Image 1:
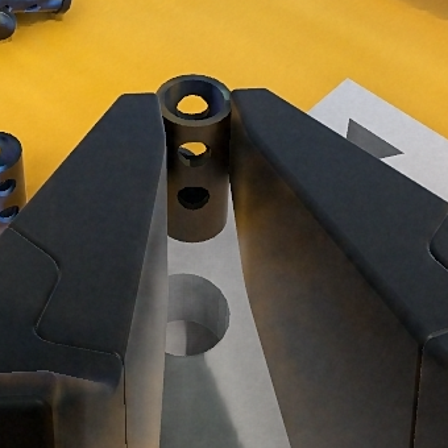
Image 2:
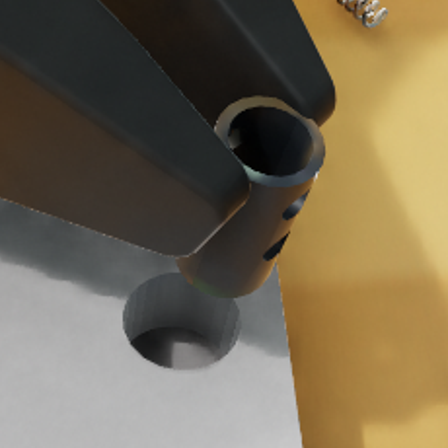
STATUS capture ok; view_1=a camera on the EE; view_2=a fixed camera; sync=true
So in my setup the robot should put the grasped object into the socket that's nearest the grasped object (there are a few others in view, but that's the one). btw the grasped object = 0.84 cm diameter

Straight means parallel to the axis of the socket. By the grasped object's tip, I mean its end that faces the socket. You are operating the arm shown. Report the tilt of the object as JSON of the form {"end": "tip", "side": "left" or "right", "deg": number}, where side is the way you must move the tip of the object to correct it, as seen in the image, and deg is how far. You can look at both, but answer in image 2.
{"end": "tip", "side": "right", "deg": 5}
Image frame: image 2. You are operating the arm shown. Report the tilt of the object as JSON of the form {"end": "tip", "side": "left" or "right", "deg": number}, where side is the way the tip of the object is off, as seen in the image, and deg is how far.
{"end": "tip", "side": "left", "deg": 5}
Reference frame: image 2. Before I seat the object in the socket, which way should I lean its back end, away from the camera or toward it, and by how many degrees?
Away from the camera, by 3 degrees.
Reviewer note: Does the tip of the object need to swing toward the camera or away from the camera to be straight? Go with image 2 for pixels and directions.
The tip needs to swing 3° toward the camera.
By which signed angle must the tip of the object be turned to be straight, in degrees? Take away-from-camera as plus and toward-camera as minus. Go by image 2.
-3°
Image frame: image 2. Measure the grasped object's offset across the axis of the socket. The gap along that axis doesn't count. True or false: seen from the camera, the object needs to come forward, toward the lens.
False
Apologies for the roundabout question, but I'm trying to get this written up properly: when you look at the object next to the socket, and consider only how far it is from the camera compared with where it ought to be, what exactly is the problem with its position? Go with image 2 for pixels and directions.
It's too close to the camera
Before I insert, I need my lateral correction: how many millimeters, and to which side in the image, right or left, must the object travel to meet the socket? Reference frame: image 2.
2.3 mm, left
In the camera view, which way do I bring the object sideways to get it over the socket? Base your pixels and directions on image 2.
To the left
